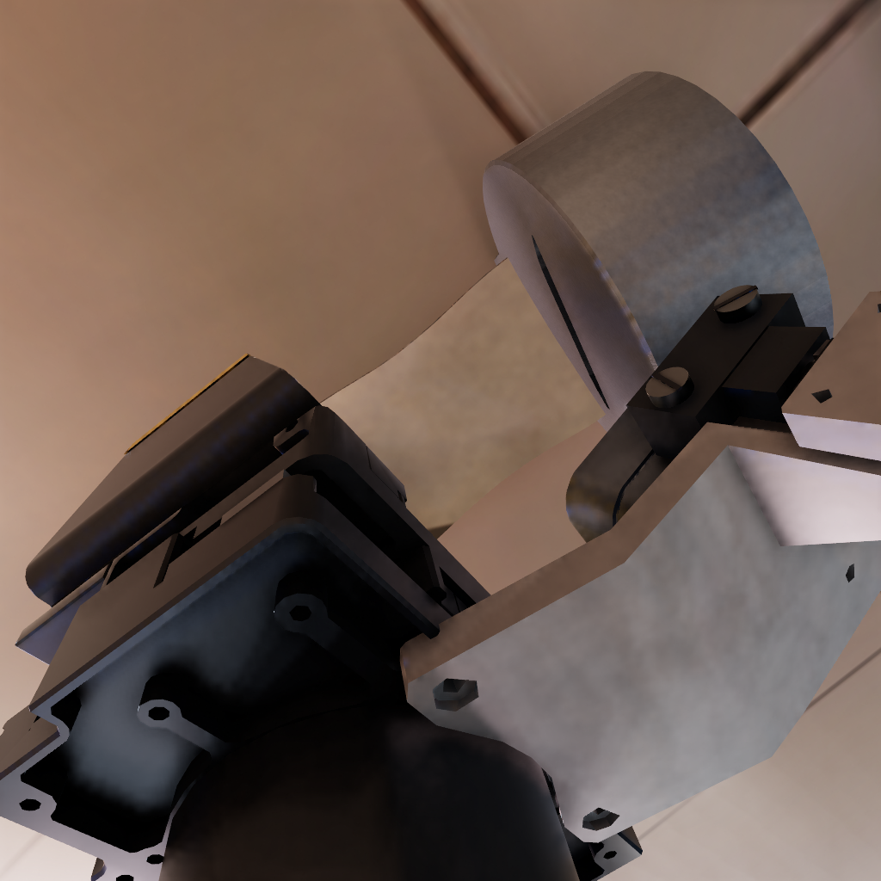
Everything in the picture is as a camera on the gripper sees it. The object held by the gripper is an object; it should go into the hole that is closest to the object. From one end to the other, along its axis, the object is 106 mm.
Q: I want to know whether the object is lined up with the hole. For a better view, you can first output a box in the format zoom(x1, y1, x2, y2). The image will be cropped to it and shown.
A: zoom(310, 170, 640, 500)
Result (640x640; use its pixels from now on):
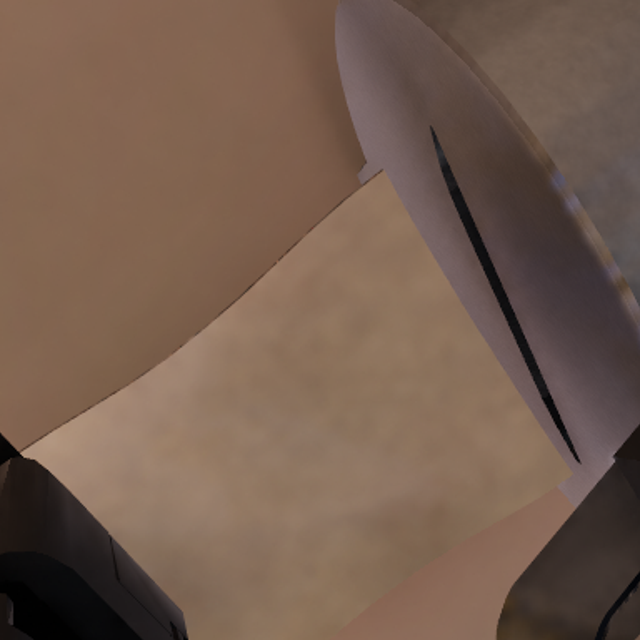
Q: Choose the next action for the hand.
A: Tilt the object's rear end 5° up in the image, pivoting on its leading end. Move the object 0.1 cm up in the image and 0.2 cm away from the camera. Then push it straight in.
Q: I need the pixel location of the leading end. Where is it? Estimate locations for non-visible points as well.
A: (483, 327)
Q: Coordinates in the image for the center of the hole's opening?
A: (504, 304)
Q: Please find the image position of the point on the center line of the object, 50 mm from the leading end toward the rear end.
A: (203, 532)
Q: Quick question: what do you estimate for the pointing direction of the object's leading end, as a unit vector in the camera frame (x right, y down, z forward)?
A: [0.81, -0.59, -0.08]
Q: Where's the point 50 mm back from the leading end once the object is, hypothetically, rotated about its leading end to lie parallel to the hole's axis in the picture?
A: (186, 508)
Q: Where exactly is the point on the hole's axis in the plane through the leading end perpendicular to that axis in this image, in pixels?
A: (476, 321)
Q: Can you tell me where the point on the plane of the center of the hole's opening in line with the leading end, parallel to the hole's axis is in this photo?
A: (511, 310)
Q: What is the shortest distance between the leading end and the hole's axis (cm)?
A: 0.2 cm
